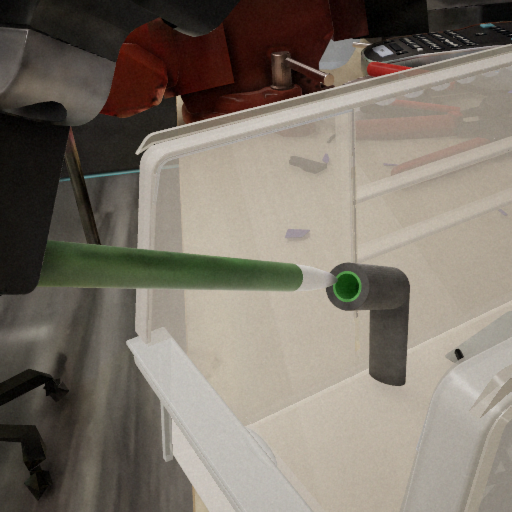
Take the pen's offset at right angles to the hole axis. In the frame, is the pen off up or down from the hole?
up
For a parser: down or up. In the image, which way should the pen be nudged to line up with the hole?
down
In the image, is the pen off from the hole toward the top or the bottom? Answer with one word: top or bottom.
top
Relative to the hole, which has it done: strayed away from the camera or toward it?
away
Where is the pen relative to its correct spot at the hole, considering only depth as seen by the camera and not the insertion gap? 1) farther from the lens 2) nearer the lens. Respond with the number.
1
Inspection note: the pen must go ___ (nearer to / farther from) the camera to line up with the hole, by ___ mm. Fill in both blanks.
Nearer to, 2.9 mm
